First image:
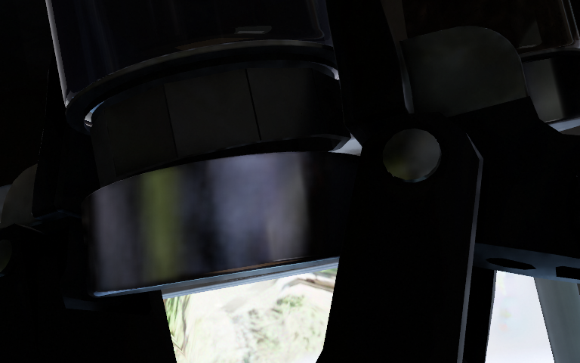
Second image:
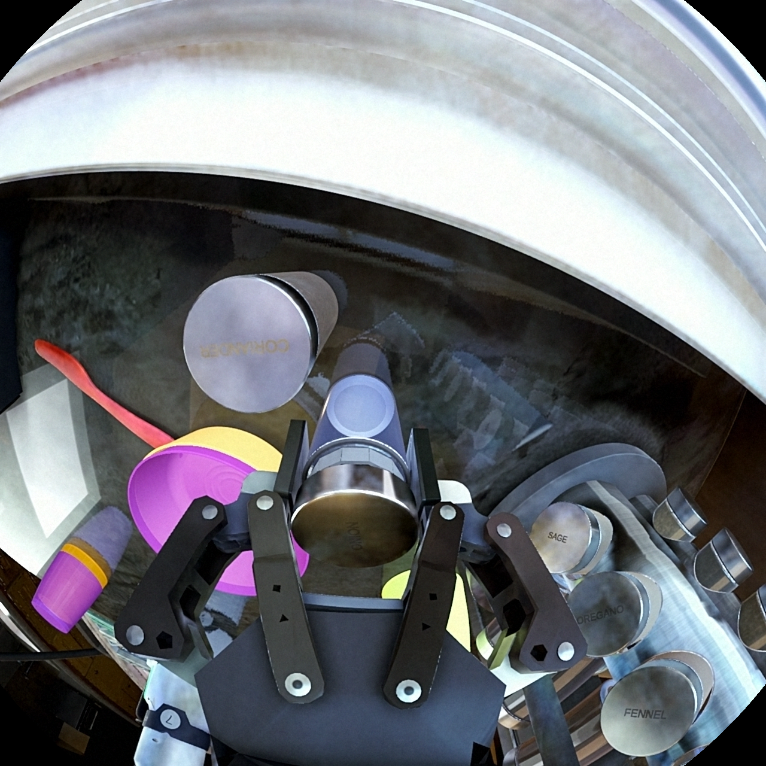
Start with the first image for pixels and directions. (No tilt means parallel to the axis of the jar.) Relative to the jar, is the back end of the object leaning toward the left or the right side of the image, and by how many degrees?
Toward the left side, 4 degrees
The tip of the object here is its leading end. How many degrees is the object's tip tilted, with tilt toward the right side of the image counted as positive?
4°
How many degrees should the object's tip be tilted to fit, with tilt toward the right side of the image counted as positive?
-4°
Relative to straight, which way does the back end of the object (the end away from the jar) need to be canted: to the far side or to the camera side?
Far side
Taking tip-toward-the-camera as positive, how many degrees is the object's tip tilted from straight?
-6 degrees
